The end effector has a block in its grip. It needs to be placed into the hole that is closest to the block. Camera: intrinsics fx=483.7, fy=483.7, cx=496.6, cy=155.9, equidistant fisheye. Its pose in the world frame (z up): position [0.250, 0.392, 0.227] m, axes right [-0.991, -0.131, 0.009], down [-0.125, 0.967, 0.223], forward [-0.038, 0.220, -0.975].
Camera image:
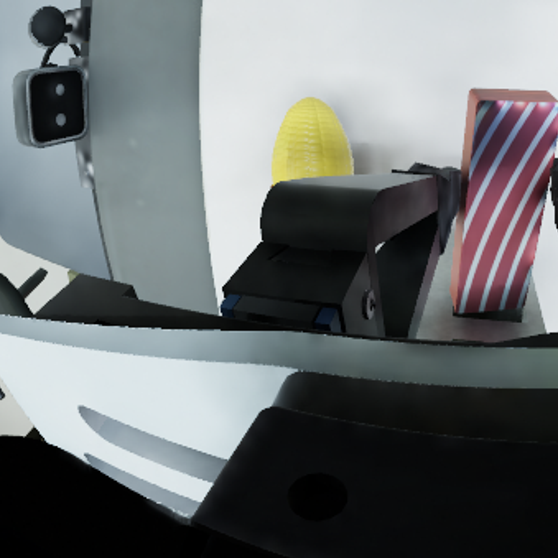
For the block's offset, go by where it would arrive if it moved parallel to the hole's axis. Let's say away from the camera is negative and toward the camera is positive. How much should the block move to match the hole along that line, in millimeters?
+2.6 mm

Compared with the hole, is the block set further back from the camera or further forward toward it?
Further back

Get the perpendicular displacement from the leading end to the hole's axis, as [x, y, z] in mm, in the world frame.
[-1.5, 0.0, 2.8]

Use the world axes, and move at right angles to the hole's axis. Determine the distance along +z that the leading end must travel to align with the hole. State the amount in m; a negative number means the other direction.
0.0028

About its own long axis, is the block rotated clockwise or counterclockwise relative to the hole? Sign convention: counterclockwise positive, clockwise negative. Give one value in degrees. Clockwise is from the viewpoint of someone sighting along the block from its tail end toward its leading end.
14

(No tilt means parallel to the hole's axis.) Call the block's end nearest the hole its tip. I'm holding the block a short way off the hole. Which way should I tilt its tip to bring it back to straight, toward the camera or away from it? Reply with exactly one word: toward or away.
toward

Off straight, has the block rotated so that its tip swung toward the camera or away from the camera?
Away from the camera

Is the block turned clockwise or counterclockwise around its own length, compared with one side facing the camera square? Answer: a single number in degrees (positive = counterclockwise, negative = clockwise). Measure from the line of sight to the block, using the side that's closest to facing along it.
19

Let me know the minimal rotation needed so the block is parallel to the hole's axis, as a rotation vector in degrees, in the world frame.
[12, 0, -1]

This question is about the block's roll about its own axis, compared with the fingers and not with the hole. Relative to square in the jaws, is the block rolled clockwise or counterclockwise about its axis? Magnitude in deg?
counterclockwise, 17 degrees

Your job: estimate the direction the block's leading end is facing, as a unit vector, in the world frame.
[-0.01, 0.98, -0.21]

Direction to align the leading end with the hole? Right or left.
right

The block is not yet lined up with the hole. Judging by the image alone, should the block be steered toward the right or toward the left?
Toward the right

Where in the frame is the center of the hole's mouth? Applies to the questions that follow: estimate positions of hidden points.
[490, 310]

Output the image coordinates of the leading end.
[486, 300]

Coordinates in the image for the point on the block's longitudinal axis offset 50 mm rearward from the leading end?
[504, 176]

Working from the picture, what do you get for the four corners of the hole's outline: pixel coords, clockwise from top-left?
[453, 298], [524, 305], [528, 323], [452, 316]

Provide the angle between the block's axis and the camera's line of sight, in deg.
48 degrees

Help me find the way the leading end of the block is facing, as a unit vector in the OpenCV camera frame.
[-0.12, 0.90, 0.42]

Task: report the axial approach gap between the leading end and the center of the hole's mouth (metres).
0.0023 m

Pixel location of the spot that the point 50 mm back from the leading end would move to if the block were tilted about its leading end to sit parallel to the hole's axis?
[506, 165]

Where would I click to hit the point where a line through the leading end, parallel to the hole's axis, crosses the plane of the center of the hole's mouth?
[485, 306]

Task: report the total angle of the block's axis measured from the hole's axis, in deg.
12 degrees
